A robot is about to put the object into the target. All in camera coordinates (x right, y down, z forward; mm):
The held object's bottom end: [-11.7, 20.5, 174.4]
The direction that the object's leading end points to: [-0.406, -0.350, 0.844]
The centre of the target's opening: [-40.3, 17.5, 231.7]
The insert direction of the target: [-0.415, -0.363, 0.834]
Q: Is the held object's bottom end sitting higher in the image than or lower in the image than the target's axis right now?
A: Higher
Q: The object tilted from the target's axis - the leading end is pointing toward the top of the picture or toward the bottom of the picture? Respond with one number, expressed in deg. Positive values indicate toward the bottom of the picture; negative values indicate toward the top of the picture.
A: 1
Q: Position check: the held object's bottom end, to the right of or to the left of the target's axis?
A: Right
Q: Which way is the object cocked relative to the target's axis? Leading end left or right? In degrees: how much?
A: Right, 1 degree
